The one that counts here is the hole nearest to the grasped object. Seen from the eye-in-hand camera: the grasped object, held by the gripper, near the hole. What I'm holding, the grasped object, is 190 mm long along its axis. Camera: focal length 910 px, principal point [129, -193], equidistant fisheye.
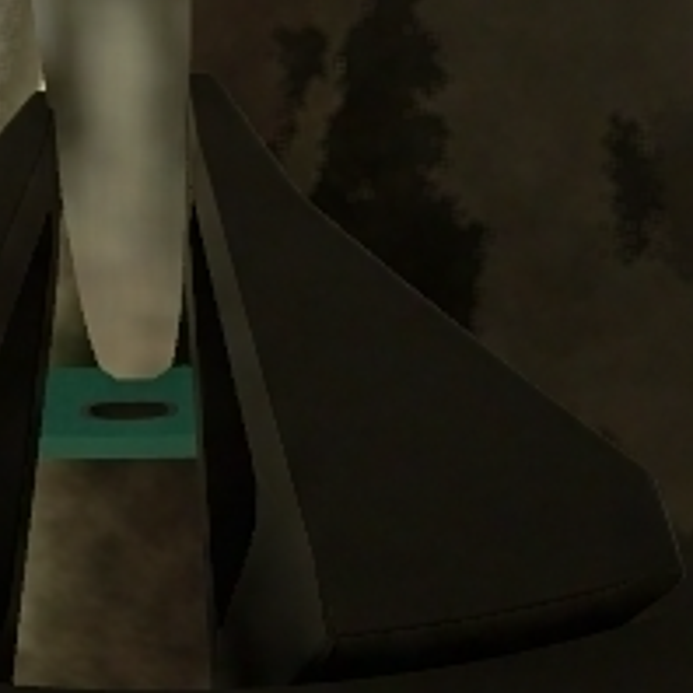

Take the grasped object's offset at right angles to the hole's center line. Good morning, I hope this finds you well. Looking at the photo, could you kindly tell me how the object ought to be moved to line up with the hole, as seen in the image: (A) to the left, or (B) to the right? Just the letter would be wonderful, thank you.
A

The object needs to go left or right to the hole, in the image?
Left

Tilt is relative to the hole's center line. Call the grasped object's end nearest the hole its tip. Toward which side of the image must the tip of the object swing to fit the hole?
Right

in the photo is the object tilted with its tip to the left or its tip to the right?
left

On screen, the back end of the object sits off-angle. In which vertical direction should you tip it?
Down
